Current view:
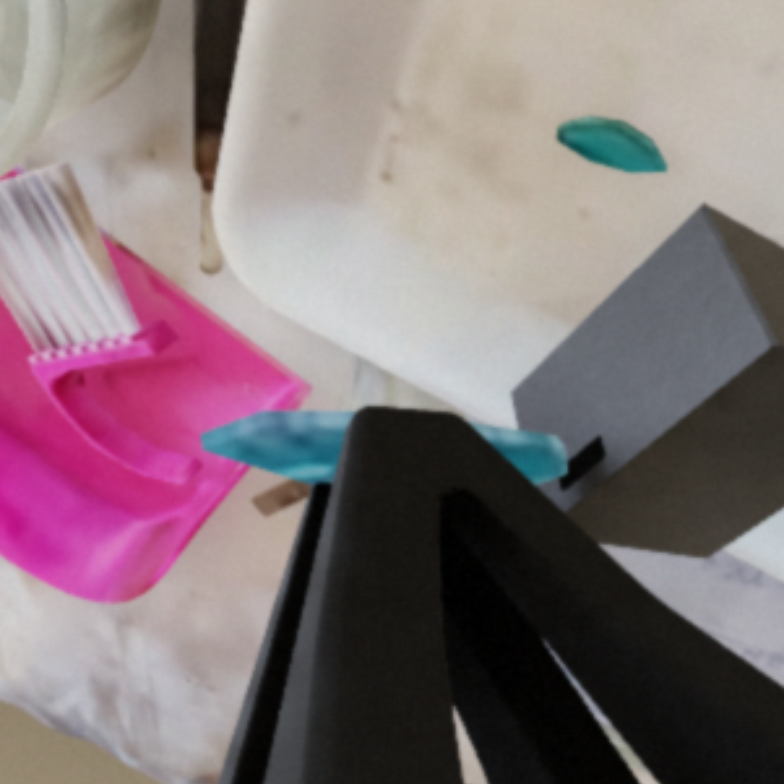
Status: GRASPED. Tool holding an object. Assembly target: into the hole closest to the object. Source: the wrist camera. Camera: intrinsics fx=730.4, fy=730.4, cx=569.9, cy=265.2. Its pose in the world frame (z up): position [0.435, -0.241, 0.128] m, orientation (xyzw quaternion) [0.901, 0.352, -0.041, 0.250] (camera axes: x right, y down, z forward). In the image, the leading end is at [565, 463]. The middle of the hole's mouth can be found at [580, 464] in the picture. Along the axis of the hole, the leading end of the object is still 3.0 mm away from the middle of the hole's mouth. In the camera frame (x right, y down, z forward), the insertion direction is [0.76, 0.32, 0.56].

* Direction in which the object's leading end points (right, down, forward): [0.77, 0.22, 0.60]
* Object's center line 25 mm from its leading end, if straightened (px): [420, 431]
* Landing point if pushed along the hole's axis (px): [580, 466]
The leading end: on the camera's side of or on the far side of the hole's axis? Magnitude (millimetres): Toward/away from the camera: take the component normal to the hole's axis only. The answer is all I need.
0 mm
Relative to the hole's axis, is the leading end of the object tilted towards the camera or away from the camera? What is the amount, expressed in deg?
1 degree away
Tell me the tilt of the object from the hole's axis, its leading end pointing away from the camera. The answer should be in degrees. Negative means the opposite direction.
1
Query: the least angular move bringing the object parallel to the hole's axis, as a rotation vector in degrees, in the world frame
[-1, -6, -2]
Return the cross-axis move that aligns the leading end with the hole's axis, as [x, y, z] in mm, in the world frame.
[-0.2, 0.1, -0.3]
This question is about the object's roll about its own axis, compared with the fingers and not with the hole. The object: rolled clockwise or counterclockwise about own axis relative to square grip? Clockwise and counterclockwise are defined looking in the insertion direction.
Counterclockwise
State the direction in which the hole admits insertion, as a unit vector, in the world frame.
[0.84, 0.00, -0.55]
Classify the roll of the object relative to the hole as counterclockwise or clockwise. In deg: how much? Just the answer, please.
21 degrees counterclockwise
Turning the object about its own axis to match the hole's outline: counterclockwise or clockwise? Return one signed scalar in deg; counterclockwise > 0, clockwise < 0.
-21
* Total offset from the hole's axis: 0 mm
